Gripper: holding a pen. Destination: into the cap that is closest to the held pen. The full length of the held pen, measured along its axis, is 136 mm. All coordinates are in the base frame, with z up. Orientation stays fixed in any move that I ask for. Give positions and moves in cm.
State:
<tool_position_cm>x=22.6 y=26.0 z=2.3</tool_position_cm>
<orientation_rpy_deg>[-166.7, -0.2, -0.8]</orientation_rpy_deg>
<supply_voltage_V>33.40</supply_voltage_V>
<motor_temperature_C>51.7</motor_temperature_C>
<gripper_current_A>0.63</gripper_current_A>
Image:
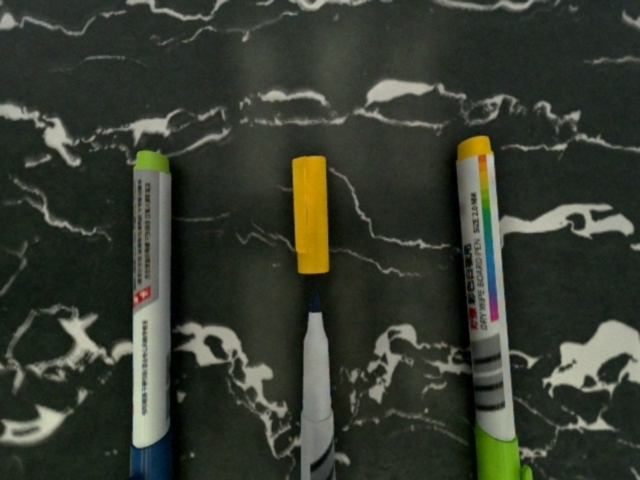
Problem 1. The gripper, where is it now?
x=22.6 y=26.0 z=2.3
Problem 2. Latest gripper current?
0.63 A
